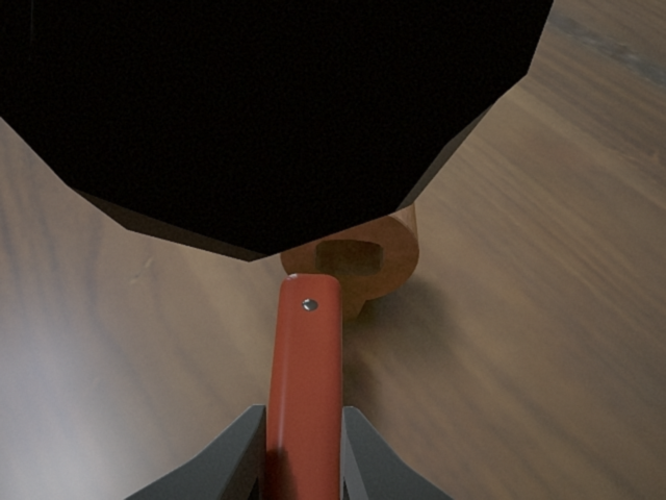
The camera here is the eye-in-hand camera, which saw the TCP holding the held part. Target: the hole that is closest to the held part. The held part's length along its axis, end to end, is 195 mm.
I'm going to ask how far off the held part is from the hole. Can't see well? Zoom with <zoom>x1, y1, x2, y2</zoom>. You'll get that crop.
<zoom>190, 180, 490, 480</zoom>
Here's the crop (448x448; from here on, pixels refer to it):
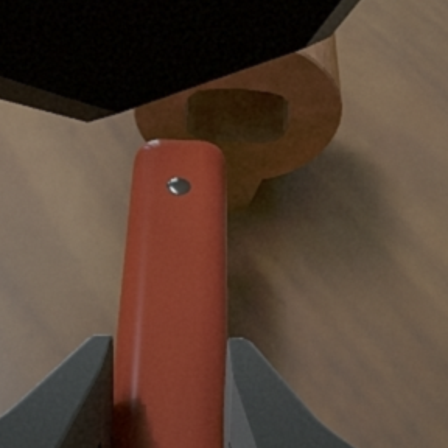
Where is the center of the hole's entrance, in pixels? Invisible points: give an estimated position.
(237, 115)
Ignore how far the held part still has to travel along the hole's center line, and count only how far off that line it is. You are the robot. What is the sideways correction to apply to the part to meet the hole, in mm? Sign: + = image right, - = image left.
+10.4 mm
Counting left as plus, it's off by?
10.4 mm
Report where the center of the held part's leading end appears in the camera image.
(180, 151)
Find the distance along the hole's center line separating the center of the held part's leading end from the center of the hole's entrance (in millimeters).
6.4 mm
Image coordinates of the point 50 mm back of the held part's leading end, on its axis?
(169, 392)
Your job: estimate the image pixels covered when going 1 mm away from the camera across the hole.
3.6
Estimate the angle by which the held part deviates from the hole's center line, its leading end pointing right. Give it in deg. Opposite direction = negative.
-1
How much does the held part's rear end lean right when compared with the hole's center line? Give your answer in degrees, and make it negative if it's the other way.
1
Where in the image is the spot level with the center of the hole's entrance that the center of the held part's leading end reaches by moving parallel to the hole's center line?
(182, 126)
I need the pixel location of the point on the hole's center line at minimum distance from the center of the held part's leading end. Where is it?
(236, 141)
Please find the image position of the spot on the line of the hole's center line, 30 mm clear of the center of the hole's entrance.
(235, 245)
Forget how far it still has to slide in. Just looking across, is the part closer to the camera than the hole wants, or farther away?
farther away
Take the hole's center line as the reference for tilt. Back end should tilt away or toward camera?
away
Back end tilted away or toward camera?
toward
